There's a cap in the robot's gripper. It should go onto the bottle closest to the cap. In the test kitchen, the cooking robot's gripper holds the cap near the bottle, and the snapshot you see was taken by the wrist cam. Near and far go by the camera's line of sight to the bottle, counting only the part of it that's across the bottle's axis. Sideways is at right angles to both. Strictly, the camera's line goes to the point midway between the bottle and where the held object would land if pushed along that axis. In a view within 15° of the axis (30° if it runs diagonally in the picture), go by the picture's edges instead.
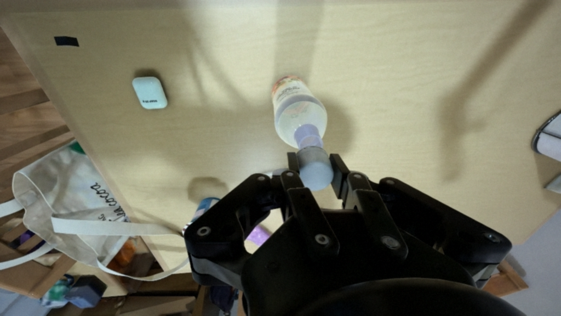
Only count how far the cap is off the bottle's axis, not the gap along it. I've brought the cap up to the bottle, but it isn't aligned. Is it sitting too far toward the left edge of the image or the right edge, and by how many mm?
The left edge, 5 mm
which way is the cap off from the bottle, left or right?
left
